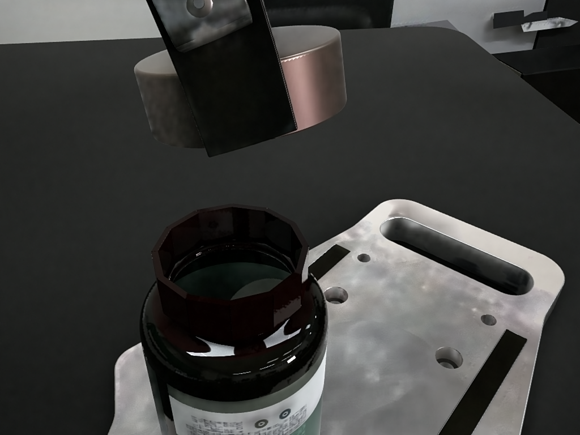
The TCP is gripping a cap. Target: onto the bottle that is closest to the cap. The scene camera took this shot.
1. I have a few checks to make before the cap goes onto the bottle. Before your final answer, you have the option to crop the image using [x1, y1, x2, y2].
[70, 0, 420, 350]
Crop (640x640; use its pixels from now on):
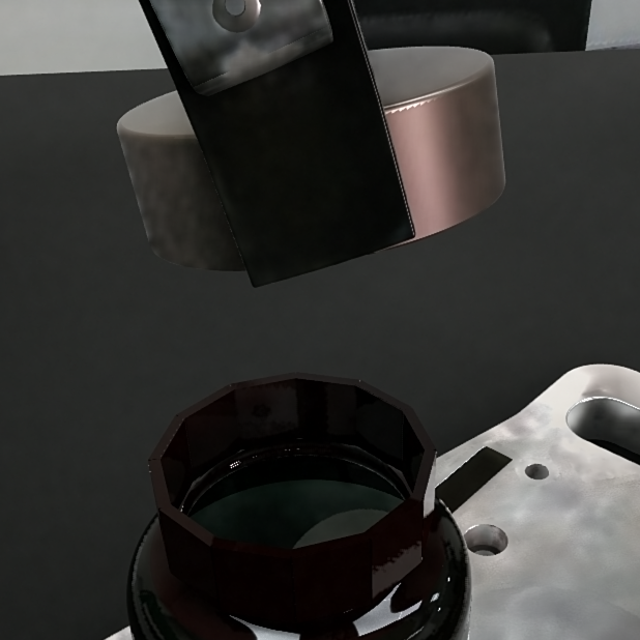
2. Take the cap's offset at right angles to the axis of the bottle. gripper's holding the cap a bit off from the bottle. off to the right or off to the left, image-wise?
to the right
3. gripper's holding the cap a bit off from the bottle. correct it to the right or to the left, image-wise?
to the left
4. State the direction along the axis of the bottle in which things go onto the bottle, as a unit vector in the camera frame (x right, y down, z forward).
[-0.01, 0.80, 0.60]
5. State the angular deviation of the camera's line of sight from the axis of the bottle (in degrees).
50°
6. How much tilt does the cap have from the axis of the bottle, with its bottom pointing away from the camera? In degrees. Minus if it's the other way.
-11
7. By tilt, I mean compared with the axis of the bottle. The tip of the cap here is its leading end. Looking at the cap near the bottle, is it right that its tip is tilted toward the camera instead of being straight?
Yes
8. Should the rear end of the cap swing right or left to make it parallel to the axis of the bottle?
Right
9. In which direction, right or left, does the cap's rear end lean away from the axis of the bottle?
Left
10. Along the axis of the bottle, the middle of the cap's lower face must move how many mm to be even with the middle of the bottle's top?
41.1 mm
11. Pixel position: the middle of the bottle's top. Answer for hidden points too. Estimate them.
[293, 454]
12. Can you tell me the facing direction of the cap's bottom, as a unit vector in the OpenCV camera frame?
[0.15, 0.88, 0.45]
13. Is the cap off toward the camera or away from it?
away
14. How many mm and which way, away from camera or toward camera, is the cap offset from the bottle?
9.3 mm away from the camera.
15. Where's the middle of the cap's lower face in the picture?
[327, 205]
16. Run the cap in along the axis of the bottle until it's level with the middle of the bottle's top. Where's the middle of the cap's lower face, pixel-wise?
[335, 418]
